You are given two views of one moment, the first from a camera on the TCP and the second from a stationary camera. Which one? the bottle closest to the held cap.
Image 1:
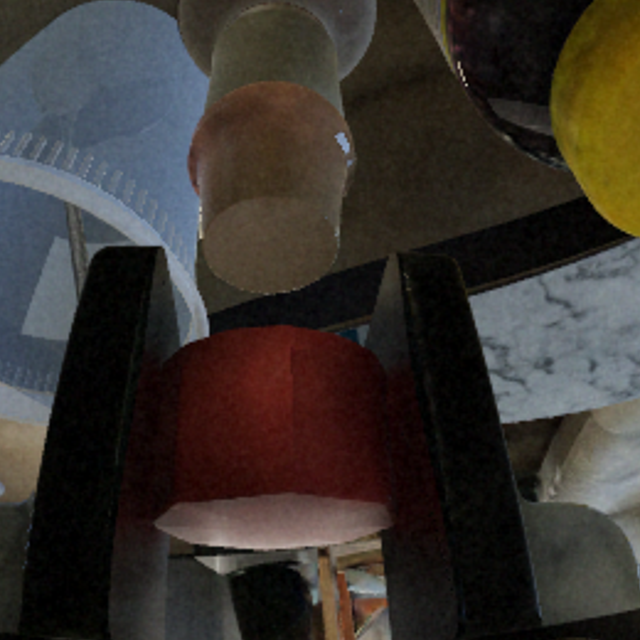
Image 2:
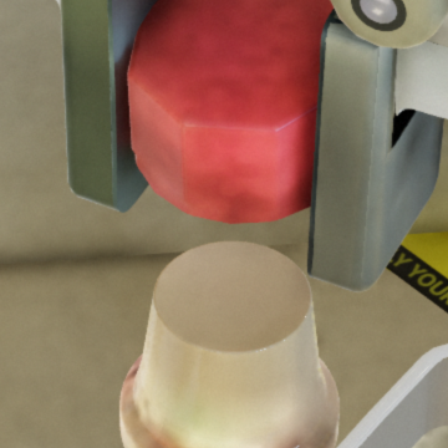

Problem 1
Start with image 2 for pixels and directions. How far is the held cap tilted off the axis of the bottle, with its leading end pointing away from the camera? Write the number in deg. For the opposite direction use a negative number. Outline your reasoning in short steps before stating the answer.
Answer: If it were straight, the held cap would be seen about 47° from end-on
It's seen about 43° from end-on
Its back end leans 47 - 43 = 4° nearer to the camera, so its leading end points further from the camera
So: +4

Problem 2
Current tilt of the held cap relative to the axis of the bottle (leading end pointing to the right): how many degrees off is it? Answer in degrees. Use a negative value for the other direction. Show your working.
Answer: Leading end at [245, 139]
10 mm back along its center line: [244, 75]
If it were straight, that would be at [246, 70]
The difference has a component of 2.6 px to the left
At about 9.38 px/mm, that's 2.6 / 9.38 = 0.3 mm
Its back end leans asin(0.3 / 10) = 2° that way, so its leading end points to the right
So: +2

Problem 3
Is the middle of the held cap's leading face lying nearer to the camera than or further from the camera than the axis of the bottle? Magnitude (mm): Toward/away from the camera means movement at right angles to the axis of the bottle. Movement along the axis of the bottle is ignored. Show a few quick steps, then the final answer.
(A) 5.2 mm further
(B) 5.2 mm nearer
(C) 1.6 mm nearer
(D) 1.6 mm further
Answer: Image 2: leading end at [245, 139], bottle at [232, 295]
Image 1: leading end at [271, 389], bottle at [270, 249]
Let g be the gap along the axis, d the offset away from image 2's camera, and s the offset to the right in image 2
s ≈ 1.0 mm
In image 2 it looks 17.0 mm out along the axis: 0.7 g + 0.71 d = 17.0
In image 1 it looks 14.5 mm out along the axis: 0.7 g - 0.66 d - 0.28 s = 14.5
Solving: g = 22.6 mm, d = 1.6 mm
So: D

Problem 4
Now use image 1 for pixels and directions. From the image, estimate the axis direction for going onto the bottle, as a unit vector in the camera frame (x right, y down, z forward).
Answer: [-0.06, -0.85, 0.53]

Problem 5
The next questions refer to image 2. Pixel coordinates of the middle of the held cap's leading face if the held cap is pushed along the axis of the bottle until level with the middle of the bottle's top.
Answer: [241, 286]

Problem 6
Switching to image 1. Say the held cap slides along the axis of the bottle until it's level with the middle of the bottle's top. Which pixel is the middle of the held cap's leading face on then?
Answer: [272, 239]

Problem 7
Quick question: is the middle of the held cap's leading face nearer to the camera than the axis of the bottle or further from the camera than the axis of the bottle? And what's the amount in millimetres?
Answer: 1.8 mm nearer

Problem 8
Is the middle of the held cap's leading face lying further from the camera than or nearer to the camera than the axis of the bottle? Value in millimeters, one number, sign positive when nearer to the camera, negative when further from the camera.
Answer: +1.8
